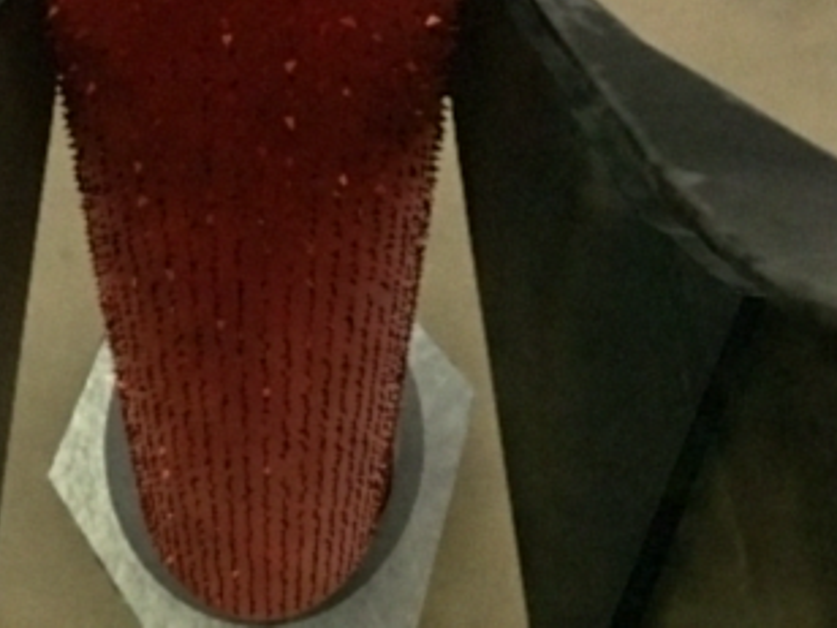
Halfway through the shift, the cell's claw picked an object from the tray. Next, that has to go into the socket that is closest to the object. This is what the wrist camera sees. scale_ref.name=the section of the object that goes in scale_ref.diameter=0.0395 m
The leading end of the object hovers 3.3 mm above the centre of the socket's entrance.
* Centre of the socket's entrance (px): (264, 432)
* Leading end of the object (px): (262, 481)
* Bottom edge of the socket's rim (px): (262, 594)
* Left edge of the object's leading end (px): (145, 481)
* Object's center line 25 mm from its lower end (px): (261, 428)
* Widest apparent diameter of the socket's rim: 305 px
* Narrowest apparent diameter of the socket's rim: 268 px
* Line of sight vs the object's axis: 15.7°
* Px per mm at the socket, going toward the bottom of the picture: 6.8
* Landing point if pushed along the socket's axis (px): (263, 485)
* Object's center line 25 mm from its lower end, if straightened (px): (260, 449)

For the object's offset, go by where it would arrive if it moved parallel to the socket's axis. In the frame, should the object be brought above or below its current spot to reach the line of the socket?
Above

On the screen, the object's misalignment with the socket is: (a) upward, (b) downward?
(b) downward

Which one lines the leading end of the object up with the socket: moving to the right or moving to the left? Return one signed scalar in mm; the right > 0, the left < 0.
+0.1

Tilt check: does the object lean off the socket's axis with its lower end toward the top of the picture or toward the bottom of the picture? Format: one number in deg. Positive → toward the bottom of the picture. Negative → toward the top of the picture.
+6.3

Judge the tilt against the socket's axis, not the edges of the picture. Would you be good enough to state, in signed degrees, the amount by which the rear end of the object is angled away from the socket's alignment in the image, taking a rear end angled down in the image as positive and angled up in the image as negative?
-6.3°

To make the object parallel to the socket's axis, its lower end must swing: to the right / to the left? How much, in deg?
0.3° right
